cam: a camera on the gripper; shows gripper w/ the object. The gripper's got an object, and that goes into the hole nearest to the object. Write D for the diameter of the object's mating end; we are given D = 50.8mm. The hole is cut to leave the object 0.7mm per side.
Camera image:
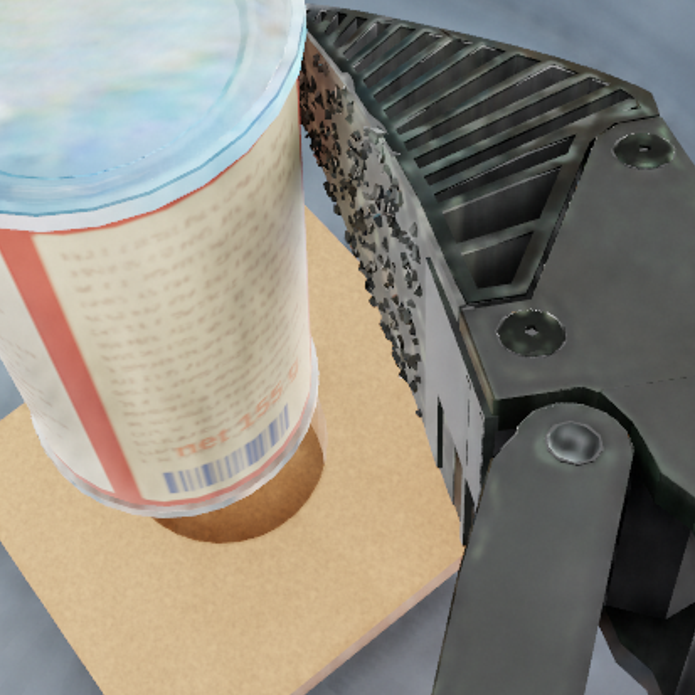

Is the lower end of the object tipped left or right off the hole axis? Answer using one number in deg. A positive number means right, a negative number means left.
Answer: 1
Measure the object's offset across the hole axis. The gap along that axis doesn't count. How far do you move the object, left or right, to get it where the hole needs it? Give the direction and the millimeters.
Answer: 3.5 mm right
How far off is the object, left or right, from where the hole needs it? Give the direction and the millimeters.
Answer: 3.5 mm left
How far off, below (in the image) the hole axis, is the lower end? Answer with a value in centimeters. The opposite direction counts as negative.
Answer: 1.22
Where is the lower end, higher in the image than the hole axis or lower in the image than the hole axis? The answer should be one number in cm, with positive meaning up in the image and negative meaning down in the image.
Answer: -1.22
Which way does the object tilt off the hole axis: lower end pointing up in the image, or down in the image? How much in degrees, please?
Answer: Down, 8°
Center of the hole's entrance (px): (220, 436)
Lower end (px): (172, 380)
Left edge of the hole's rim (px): (115, 441)
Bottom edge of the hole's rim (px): (224, 543)
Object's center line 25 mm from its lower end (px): (151, 309)
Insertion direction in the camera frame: [0.15, 0.39, 0.91]
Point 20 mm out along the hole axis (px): (214, 413)
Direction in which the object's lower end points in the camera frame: [0.17, 0.51, 0.84]
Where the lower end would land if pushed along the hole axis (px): (207, 486)
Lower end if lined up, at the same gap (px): (190, 314)
